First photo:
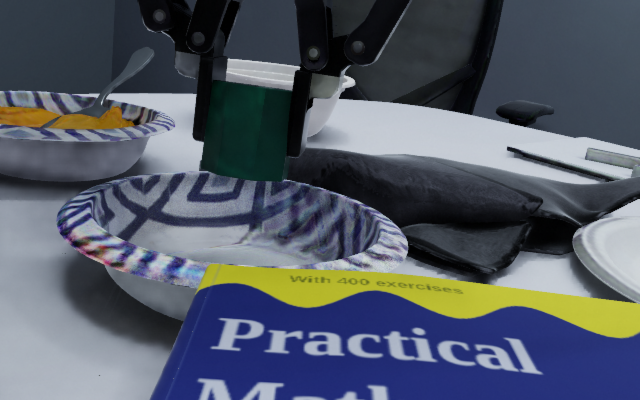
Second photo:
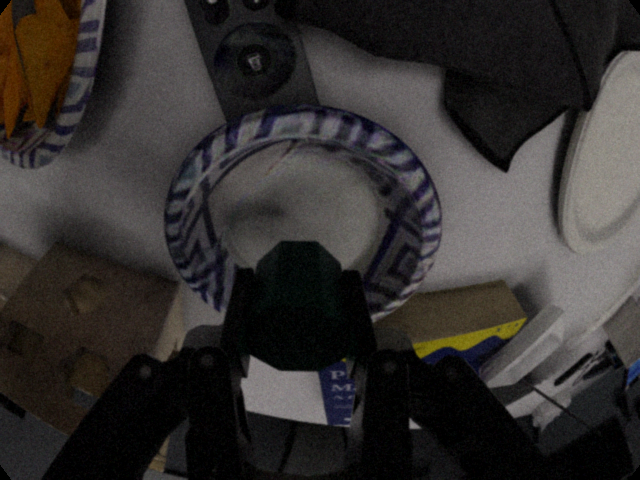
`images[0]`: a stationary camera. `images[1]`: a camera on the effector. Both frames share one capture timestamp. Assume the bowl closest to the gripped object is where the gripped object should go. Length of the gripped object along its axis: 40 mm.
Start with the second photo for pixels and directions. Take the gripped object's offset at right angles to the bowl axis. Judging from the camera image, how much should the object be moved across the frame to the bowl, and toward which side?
1.1 mm toward the right
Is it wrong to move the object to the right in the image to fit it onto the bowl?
No
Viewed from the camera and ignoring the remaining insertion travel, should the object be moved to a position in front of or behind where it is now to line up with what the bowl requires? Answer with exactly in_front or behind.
behind
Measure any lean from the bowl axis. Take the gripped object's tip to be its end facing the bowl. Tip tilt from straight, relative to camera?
7.5° away from the camera.
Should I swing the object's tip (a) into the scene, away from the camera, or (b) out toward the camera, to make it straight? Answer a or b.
b
